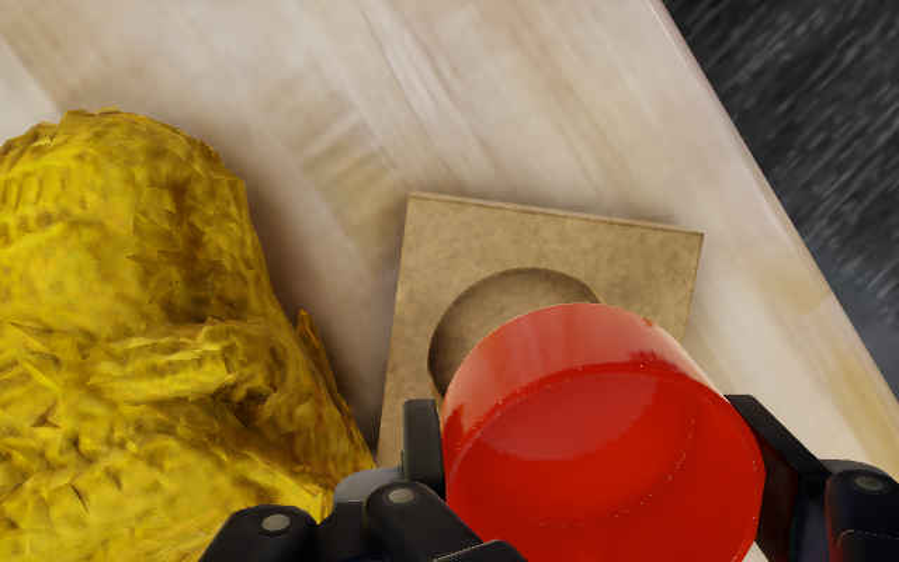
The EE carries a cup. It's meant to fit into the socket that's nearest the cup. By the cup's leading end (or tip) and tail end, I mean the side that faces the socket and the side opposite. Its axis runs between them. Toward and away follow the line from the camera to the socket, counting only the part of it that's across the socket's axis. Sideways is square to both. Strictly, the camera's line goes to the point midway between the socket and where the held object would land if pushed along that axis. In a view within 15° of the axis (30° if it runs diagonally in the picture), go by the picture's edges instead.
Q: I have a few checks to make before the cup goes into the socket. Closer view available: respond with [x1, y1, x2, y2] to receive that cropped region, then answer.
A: [250, 62, 750, 562]
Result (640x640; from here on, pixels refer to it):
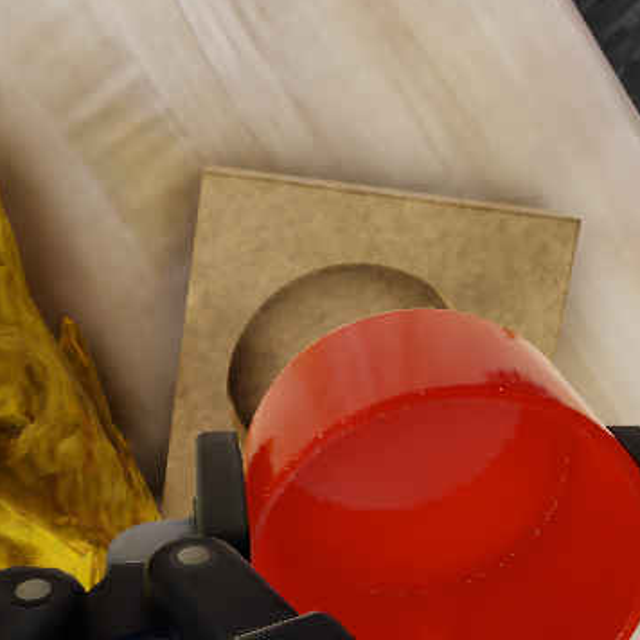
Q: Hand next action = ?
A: Swing the cup's tail end 5 deg right and 8 deg toward the camera, pivoting on its leading end. Shift the cup 3.6 mm left and 3.9 mm away from the camera. Then push it straight in.
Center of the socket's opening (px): (355, 389)
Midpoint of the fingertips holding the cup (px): (412, 467)
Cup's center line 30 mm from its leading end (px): (446, 562)
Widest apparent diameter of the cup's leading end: 333 px
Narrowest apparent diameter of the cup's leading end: 285 px
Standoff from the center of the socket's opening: 60.1 mm
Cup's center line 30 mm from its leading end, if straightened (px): (450, 532)
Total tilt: 10 deg
